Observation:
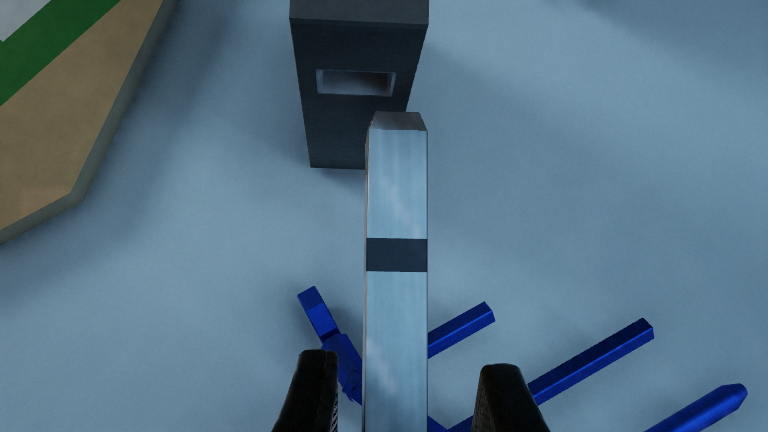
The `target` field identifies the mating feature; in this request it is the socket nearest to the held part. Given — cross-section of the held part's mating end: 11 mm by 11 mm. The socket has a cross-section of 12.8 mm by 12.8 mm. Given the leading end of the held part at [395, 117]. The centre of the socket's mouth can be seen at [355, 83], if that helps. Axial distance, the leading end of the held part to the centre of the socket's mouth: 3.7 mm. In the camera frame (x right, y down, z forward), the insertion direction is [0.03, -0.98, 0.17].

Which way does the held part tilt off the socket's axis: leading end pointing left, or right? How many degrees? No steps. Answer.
Left, 1°
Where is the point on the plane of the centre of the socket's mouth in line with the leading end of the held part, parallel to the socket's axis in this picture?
[396, 98]
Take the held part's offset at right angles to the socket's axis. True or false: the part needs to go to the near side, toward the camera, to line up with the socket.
True
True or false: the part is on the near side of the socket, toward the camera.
False
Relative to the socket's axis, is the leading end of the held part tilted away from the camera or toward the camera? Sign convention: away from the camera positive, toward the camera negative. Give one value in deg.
1
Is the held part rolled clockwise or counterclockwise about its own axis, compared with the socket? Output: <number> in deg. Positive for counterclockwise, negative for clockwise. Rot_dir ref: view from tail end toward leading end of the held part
-1
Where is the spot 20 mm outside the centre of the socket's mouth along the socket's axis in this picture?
[351, 192]
